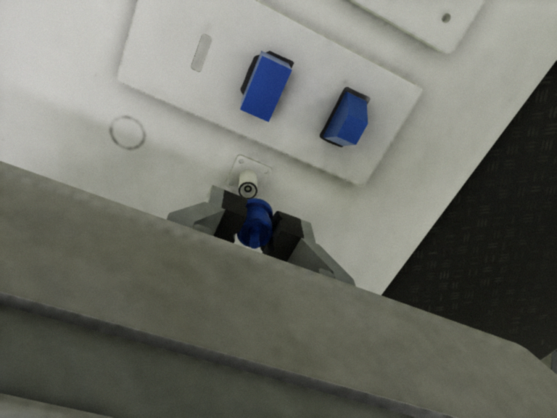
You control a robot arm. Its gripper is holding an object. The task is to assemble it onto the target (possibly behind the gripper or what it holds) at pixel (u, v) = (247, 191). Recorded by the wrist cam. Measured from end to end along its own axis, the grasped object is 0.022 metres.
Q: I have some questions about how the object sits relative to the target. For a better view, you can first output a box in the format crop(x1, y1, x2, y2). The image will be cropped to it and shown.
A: crop(220, 160, 330, 270)
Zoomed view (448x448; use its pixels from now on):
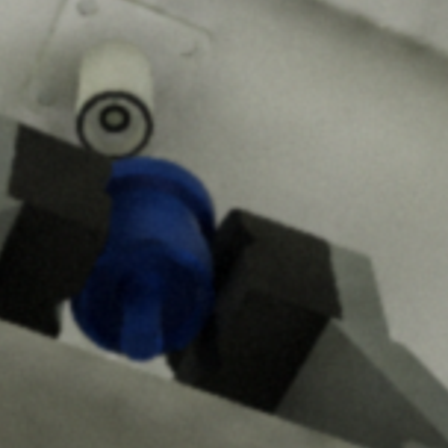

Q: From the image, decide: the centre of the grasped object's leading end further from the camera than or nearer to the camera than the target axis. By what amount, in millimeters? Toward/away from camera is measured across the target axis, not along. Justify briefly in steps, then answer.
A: Leading end at (143,218), target at (114,127)
Gap along the axis ≈ 16.4 mm
Pushed straight on, it lands at (142,145)
Its miss has a component of 17.7 px further from the camera
Scale that way ≈ 8.23 px/mm
Offset = 17.7 / 8.23 = 2.2 mm
Final answer: 2.2 mm further

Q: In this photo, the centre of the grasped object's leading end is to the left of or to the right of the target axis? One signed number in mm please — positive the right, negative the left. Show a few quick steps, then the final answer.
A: Leading end at (143,218), target at (114,127)
Gap along the axis ≈ 16.4 mm
Pushed straight on, it lands at (142,145)
Its miss has a component of 28.4 px to the right
Scale that way ≈ 9.17 px/mm
Offset = 28.4 / 9.17 = 3.1 mm
Final answer: 3.1
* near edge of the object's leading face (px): (144,154)
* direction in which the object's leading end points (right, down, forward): [-0.04, -0.51, 0.86]
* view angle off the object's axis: 31 degrees
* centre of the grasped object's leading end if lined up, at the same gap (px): (112,198)
